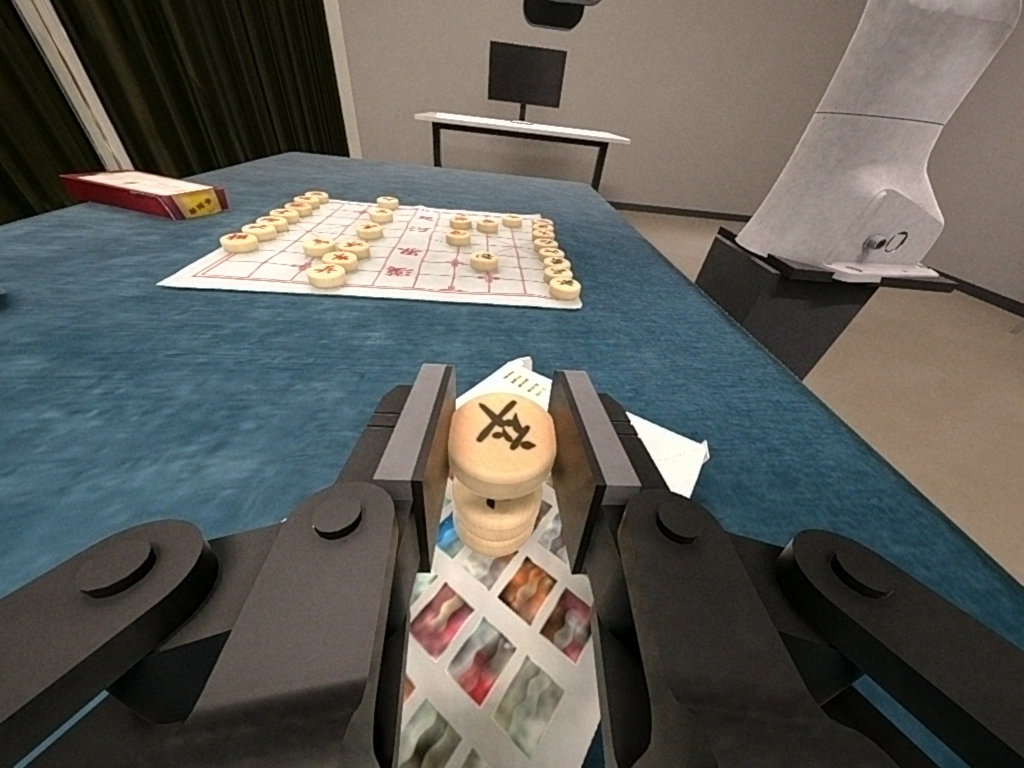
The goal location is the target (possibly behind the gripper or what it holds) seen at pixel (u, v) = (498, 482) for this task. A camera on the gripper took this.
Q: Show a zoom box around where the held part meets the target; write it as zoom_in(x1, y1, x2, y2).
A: zoom_in(380, 370, 630, 620)
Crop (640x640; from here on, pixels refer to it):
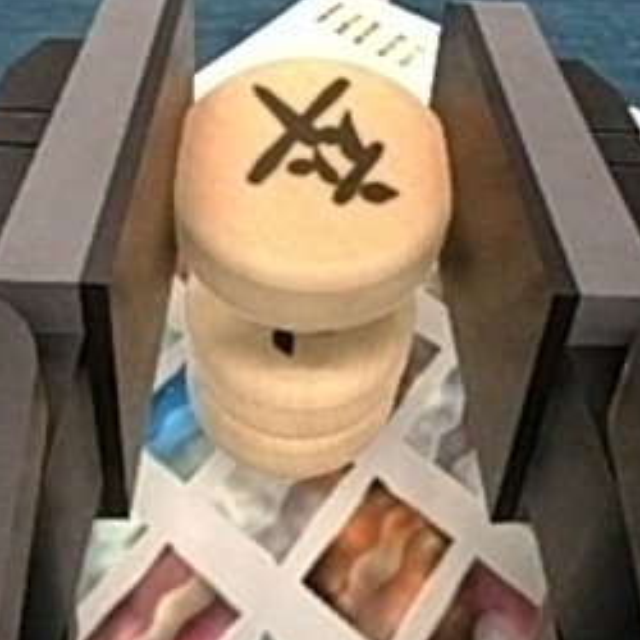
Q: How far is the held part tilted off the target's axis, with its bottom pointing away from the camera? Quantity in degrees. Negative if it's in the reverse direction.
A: 4
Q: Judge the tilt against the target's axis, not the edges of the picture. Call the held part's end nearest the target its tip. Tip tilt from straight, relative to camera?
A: 4° away from the camera.
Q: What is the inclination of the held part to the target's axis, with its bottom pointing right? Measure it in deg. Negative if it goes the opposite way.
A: 1
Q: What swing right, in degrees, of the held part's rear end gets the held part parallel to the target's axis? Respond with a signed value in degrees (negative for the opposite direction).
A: 1
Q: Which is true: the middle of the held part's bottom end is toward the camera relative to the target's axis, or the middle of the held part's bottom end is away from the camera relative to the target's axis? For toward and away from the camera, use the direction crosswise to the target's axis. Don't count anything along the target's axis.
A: toward
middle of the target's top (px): [303, 286]
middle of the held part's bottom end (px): [309, 214]
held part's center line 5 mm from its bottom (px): [312, 182]
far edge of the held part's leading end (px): [320, 114]
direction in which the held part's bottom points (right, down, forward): [-0.08, 0.72, 0.69]
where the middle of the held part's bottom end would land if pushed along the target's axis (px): [298, 308]
